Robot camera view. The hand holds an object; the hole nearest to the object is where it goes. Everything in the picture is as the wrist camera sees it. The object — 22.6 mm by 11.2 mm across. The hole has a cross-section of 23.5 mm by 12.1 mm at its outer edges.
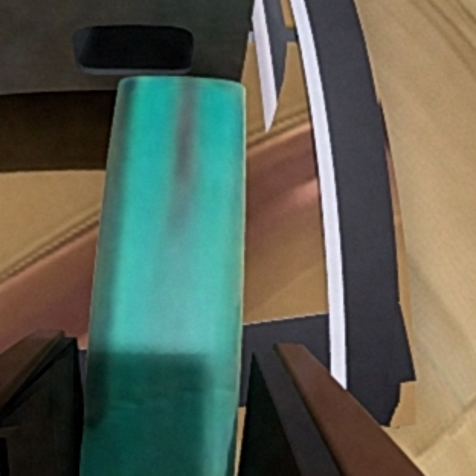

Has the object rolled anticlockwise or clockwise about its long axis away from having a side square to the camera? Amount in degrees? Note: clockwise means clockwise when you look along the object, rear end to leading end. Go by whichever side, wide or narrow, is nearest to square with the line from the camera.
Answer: 1 degree anticlockwise

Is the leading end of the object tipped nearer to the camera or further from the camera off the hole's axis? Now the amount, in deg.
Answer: 15 degrees nearer

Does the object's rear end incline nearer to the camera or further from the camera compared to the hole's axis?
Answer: further

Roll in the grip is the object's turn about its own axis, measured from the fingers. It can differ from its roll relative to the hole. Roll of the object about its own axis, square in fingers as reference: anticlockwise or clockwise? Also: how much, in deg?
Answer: 1 degree clockwise

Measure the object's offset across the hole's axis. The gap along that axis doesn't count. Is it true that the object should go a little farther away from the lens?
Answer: No
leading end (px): [182, 89]
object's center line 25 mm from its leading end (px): [173, 207]
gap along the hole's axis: 9.2 mm

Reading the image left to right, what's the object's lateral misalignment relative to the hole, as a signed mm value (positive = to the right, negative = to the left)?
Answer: +10.4 mm

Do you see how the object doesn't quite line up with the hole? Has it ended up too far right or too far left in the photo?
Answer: It's ended up too far right.
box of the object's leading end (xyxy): [121, 68, 245, 110]
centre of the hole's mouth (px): [132, 50]
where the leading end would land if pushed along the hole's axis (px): [184, 63]
